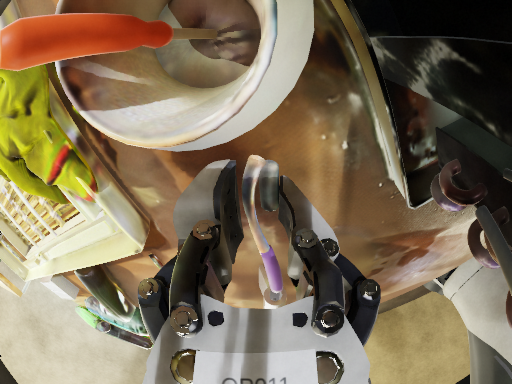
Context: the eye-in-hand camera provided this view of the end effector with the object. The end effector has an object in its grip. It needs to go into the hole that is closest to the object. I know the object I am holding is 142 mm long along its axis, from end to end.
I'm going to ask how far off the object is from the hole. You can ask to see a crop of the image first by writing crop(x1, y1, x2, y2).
crop(220, 240, 320, 340)
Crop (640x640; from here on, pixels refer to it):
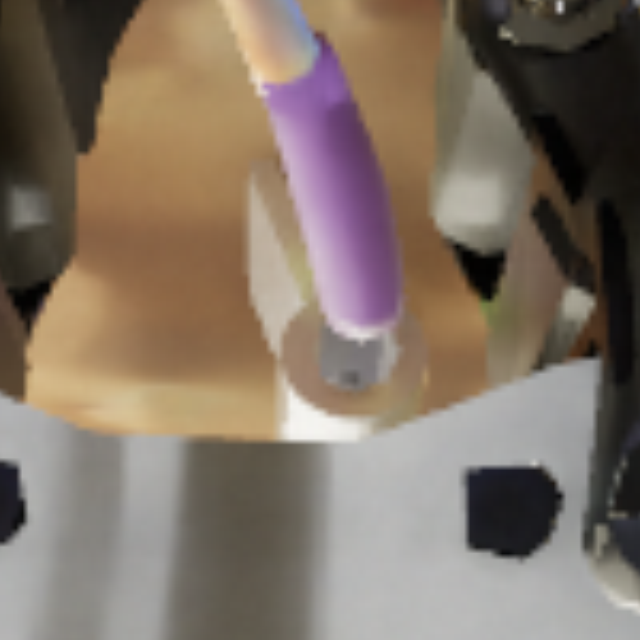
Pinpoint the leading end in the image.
(363, 304)
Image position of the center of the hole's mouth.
(354, 352)
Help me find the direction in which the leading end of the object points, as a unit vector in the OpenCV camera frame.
[0.16, 0.77, 0.61]
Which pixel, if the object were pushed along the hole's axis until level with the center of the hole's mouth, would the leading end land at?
(355, 366)
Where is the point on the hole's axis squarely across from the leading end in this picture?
(362, 289)
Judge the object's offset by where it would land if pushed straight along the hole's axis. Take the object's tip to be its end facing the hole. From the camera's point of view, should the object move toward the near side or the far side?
Toward the far side.
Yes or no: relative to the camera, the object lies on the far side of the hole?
No
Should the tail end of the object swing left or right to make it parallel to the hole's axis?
Right
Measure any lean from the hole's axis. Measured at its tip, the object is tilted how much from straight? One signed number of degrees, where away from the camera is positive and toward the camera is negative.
+3°
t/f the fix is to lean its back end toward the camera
false
